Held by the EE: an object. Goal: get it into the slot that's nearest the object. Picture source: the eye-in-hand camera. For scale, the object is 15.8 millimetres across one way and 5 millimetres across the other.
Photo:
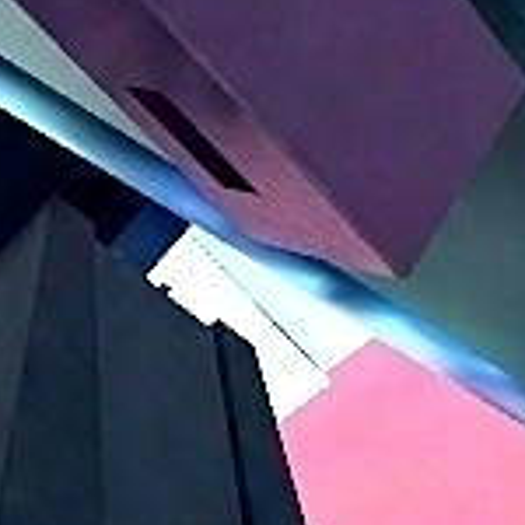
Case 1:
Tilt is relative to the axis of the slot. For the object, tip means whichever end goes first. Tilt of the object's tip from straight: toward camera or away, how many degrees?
Toward, 4.3°
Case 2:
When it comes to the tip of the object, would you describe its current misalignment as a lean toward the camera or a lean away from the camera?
Toward
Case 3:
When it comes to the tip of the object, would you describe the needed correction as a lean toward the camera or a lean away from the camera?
Away
